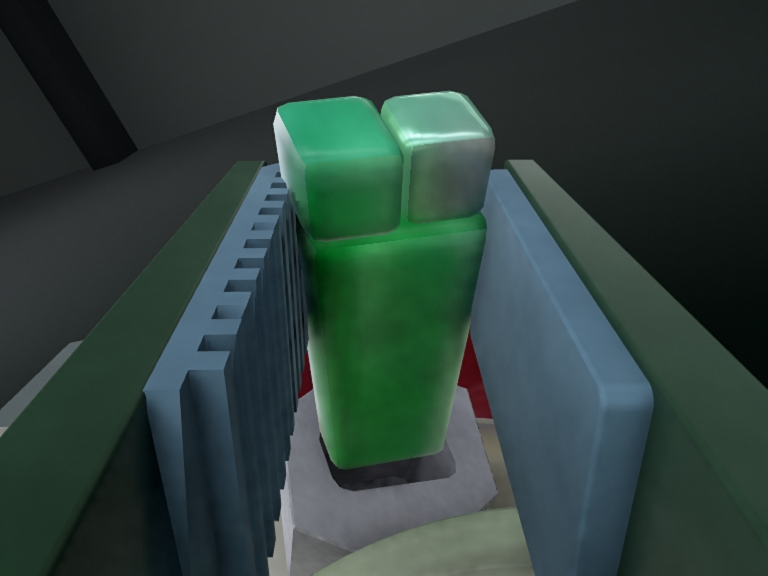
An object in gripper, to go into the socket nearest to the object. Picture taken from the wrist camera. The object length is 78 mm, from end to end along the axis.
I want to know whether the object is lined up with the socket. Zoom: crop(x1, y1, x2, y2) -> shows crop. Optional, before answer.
crop(250, 106, 720, 576)
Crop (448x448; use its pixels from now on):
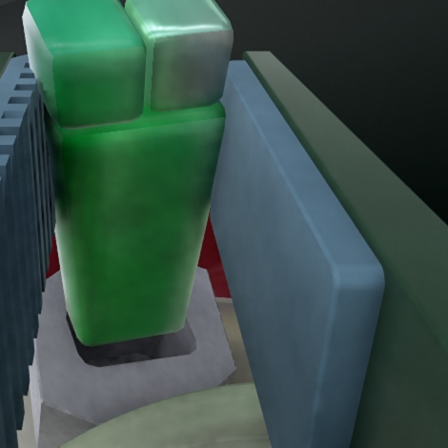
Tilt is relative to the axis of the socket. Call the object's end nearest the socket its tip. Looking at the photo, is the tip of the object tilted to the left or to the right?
To the right.
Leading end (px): x=124, y=319
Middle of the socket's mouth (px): x=131, y=329
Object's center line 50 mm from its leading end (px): x=134, y=173
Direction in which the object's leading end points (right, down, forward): [-0.03, 0.59, 0.81]
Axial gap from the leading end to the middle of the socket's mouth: 3.2 mm
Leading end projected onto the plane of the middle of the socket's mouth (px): x=122, y=325
